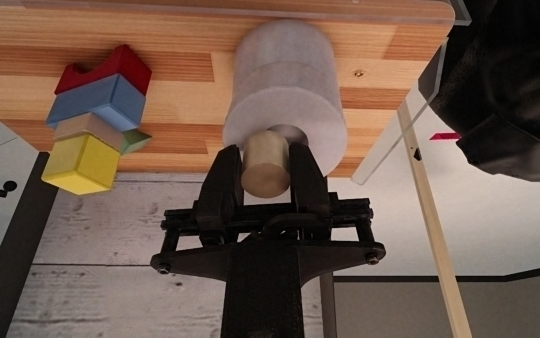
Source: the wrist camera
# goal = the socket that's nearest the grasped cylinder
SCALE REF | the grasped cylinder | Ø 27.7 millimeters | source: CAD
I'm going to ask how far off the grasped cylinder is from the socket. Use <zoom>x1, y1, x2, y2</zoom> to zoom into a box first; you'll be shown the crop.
<zoom>180, 100, 320, 240</zoom>
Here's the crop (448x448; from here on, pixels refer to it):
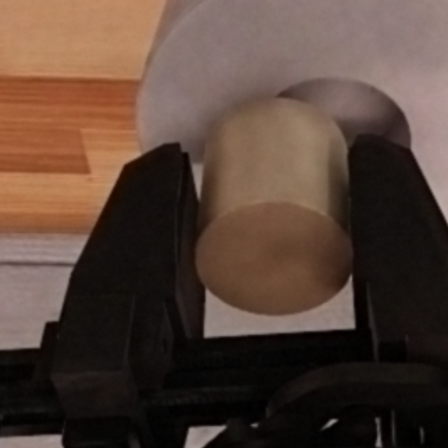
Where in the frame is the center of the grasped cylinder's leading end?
[276, 155]
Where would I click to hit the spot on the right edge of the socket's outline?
[410, 149]
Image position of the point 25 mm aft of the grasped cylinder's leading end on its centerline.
[274, 243]
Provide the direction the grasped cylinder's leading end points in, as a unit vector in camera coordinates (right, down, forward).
[0.00, -0.67, 0.74]
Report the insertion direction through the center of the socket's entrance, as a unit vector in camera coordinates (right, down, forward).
[0.07, -0.67, 0.74]
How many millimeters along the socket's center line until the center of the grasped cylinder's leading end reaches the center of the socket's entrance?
1 mm
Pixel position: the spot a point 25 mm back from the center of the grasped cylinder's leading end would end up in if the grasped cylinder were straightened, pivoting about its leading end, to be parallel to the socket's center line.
[265, 244]
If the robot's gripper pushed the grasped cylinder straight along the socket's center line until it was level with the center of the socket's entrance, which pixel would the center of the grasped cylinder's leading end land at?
[276, 151]
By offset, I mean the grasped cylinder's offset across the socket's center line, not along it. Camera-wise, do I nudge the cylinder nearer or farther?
nearer
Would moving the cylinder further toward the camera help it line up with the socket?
Yes
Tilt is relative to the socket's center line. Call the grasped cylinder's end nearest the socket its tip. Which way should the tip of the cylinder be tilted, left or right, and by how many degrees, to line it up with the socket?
Right, 4 degrees
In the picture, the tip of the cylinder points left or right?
left
